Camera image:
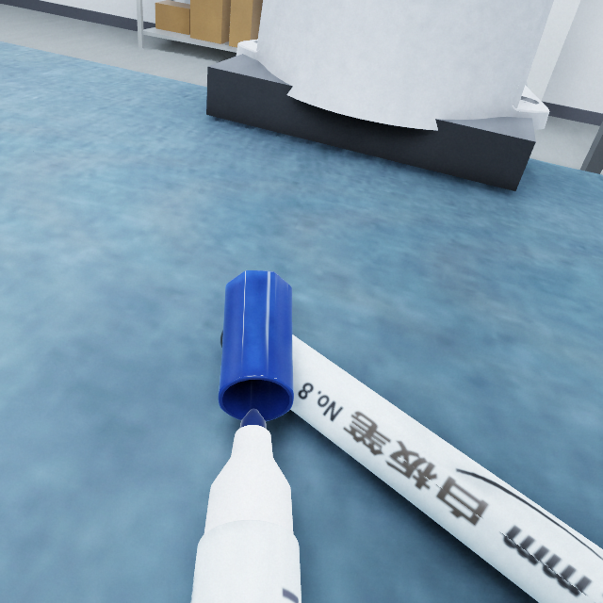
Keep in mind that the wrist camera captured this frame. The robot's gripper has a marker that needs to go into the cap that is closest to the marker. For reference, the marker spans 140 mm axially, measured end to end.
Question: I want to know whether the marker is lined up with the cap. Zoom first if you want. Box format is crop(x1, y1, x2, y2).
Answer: crop(110, 260, 430, 580)
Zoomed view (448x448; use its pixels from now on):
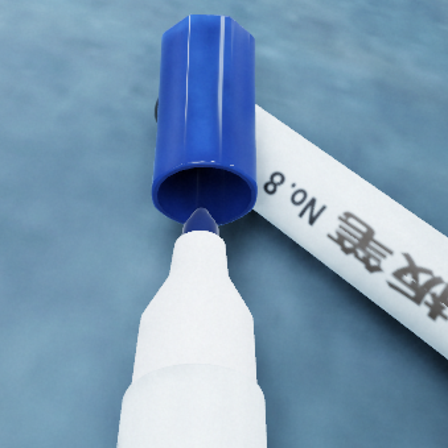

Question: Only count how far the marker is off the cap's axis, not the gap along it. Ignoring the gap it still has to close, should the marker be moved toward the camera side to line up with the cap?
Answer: No

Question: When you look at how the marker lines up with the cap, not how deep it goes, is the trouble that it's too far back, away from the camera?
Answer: No

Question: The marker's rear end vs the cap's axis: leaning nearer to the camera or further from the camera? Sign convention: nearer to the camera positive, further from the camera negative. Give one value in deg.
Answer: 7.1

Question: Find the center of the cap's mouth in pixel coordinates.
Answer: [204, 196]

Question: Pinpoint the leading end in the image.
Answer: [201, 211]

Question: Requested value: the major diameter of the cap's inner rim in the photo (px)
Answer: 95

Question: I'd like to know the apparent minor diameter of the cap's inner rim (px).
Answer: 57

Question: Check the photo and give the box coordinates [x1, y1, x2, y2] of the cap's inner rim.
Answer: [157, 166, 251, 223]

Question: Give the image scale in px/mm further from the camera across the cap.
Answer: 4.4

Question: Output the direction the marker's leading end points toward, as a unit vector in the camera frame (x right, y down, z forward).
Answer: [-0.05, -0.58, 0.81]

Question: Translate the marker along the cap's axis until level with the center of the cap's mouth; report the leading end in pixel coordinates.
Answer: [201, 187]
